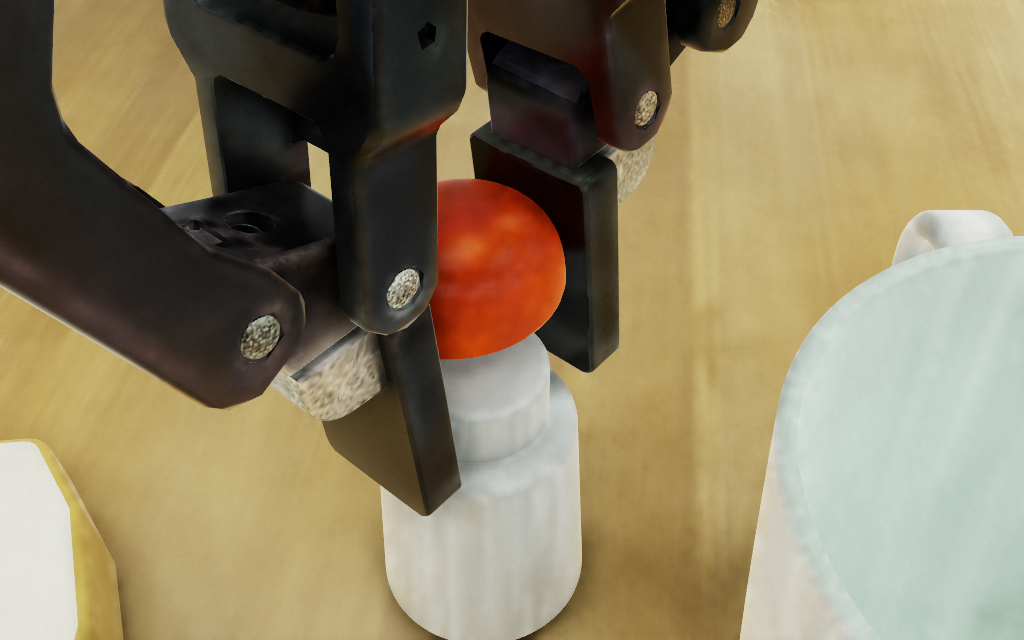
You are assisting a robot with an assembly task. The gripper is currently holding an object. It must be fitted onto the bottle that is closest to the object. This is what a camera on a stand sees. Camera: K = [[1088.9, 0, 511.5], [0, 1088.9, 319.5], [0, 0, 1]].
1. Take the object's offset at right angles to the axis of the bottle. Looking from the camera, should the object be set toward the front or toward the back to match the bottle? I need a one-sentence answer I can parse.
It should be set toward the front.
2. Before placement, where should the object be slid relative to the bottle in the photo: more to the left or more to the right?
It should be slid more to the right.
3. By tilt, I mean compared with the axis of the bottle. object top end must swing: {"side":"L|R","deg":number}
{"side":"R","deg":3.4}
